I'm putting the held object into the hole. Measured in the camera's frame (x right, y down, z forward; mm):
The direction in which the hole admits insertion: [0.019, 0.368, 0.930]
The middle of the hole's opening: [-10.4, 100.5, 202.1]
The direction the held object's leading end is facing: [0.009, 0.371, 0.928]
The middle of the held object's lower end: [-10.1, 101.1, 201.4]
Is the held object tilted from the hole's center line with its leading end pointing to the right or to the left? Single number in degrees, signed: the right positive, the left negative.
-1
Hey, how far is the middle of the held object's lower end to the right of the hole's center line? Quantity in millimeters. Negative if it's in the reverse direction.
0.3
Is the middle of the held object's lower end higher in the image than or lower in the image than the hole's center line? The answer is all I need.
Lower
